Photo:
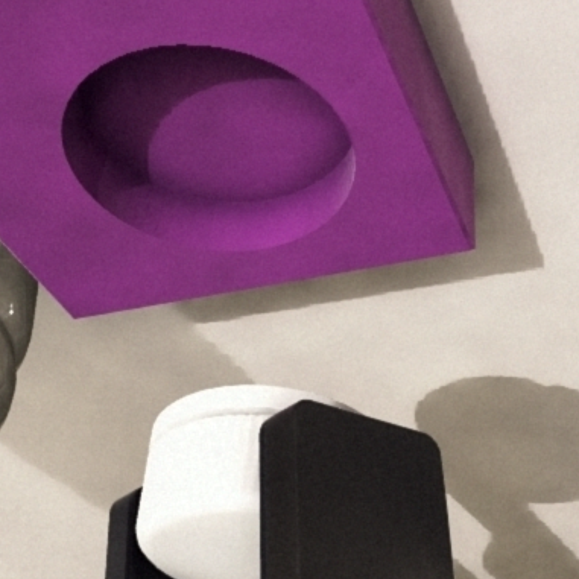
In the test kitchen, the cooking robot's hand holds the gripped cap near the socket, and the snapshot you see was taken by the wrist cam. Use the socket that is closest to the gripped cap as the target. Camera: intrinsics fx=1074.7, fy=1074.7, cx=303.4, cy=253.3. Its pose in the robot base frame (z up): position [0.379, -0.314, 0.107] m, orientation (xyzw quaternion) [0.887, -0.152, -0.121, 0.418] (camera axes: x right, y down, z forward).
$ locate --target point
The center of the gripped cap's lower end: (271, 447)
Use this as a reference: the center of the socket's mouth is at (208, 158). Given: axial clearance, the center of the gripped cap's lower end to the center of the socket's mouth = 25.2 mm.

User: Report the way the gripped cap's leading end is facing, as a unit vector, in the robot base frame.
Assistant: [0.00, 0.01, -1.00]
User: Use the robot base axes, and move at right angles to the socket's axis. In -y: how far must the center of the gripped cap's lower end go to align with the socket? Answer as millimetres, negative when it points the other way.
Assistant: -28
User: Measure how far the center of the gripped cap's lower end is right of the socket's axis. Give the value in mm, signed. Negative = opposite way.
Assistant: 13
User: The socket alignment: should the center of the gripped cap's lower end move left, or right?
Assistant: Left
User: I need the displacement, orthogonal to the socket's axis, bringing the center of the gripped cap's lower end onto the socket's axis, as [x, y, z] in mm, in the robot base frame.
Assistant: [0.3, 27.5, 0.0]
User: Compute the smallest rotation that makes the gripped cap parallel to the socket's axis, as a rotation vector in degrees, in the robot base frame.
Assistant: [0, 0, 0]
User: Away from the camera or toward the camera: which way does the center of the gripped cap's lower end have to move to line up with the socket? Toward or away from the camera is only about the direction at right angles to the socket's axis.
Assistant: Toward
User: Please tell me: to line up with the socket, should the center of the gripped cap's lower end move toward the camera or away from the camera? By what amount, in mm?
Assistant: 24 mm toward
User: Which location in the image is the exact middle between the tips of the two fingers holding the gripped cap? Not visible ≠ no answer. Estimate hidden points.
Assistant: (265, 465)
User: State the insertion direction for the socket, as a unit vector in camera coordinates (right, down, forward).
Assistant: [0.09, -0.78, 0.62]
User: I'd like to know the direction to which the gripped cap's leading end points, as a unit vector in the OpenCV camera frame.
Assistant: [0.08, -0.78, 0.62]
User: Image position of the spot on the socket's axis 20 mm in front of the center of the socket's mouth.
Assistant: (182, 288)
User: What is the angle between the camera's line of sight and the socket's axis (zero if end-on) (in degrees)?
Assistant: 47
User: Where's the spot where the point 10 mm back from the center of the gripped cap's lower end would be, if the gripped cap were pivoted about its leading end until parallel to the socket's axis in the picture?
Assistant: (262, 521)
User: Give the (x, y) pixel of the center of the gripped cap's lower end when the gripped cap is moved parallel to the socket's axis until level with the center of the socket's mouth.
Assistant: (290, 288)
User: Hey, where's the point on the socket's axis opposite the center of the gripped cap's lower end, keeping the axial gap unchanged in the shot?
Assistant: (175, 326)
